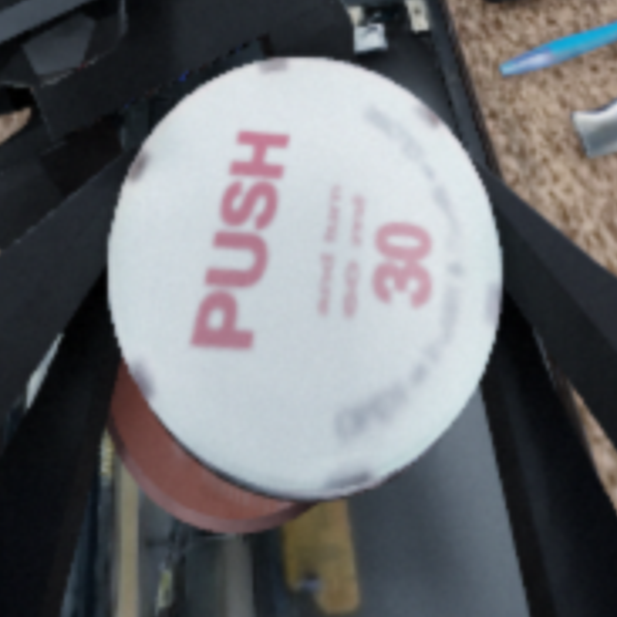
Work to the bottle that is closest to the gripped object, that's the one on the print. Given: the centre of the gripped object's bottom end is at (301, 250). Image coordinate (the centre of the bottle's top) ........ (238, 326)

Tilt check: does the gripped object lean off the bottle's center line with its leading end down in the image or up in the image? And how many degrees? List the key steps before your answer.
Leading end at (301, 250)
10 mm back along its center line: (302, 232)
If it were straight, that would be at (295, 243)
The difference has a component of 10.8 px up in the image
At about 7.44 px/mm, that's 10.8 / 7.44 = 1.5 mm
Its back end leans asin(1.5 / 10) = 9° that way, so its leading end points down in the image
So: down, 9°

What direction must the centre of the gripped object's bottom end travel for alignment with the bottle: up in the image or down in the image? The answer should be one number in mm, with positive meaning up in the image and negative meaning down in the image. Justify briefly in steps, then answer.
Leading end at (301, 250), bottle at (238, 326)
Gap along the axis ≈ 8.6 mm
Pushed straight on, it lands at (306, 255)
Its miss has a component of 70.2 px up in the image
Scale that way ≈ 6.77 px/mm
Offset = 70.2 / 6.77 = 10.4 mm
So: -10.4

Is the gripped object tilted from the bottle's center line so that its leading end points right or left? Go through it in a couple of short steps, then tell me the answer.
Leading end at (301, 250)
10 mm back along its center line: (302, 232)
If it were straight, that would be at (295, 243)
The difference has a component of 7.2 px right
At about 6.63 px/mm, that's 7.2 / 6.63 = 1.1 mm
Its back end leans asin(1.1 / 10) = 6° that way, so its leading end points left
So: left

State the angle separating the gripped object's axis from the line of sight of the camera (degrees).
14°

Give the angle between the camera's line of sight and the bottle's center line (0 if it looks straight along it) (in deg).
11°

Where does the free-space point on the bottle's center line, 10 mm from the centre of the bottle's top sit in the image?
(225, 326)

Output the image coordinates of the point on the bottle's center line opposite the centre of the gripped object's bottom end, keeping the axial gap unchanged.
(227, 326)
